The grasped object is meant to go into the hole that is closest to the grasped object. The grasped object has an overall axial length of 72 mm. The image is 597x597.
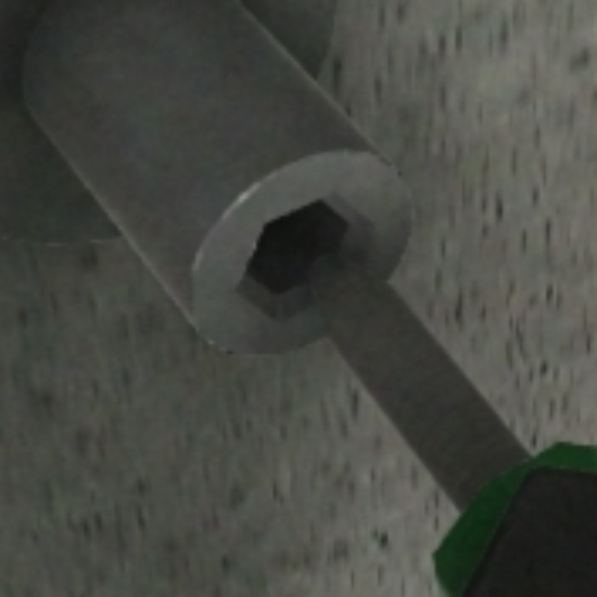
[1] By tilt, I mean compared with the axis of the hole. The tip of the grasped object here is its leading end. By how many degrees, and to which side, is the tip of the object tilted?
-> 2° to the right
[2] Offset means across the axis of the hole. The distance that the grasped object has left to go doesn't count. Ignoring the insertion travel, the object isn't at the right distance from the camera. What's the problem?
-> It's too close to the camera.
